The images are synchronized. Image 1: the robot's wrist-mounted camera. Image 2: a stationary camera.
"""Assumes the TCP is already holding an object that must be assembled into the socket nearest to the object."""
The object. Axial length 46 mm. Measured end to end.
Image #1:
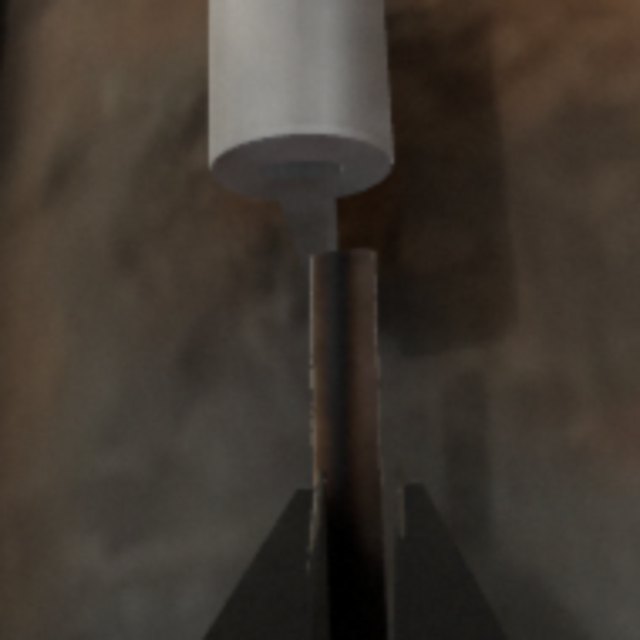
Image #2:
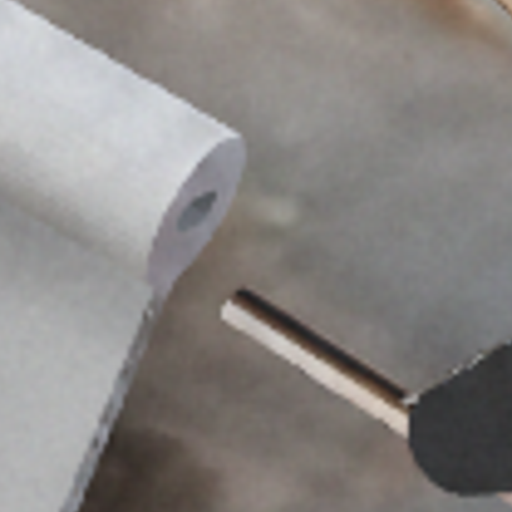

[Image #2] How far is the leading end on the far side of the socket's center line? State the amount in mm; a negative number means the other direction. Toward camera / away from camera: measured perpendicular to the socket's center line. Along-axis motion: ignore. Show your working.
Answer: Image #2: leading end at [233, 299], socket at [196, 212]
Image #1: leading end at [342, 252], socket at [301, 169]
Let g be the gap along the axis, d the offset away from image #2's camera, and s the offset downward in image #2
s ≈ 4.0 mm
In image #2 it looks 5.4 mm out along the axis: 0.95 g + 0.3 d = 5.4
In image #1 it looks 2.7 mm across the axis (right is positive): 0.92 d - 0.38 s = 2.7
Solving: g = 4.2 mm, d = 4.6 mm
Final answer: +4.6
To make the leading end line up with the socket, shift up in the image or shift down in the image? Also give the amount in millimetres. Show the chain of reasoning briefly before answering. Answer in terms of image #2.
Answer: Leading end at [233, 299], socket at [196, 212]
Gap along the axis ≈ 4.3 mm
Pushed straight in, it lands at [183, 270]
Its miss has a component of 56.6 px down in the image
Scale that way ≈ 13.97 px/mm
Offset = 56.6 / 13.97 = 4.1 mm
Final answer: 4.1 mm up
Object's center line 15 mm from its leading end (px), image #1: [350, 468]
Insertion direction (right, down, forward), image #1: [-0.04, -0.92, 0.39]
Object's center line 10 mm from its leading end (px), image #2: [347, 372]
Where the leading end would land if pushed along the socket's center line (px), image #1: [339, 196]
